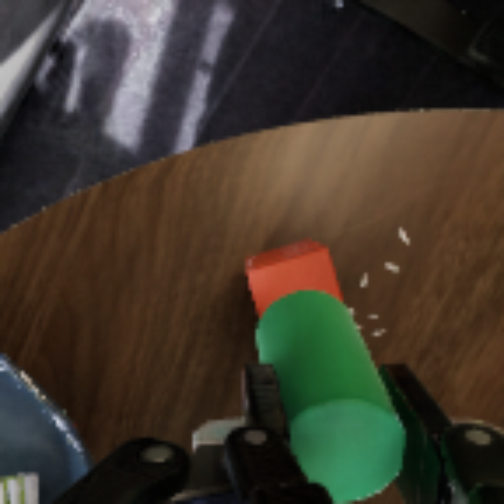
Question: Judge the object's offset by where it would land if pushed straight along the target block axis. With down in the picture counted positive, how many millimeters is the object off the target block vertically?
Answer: 6 mm
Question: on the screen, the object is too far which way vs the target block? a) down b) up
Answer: a
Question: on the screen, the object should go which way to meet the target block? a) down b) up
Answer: b
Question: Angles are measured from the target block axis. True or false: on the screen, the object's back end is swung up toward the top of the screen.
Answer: False
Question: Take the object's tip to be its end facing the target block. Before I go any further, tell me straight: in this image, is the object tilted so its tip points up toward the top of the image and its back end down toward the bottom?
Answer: Yes
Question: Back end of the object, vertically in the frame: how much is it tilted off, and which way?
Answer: 17°, down
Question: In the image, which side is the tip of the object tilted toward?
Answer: Left
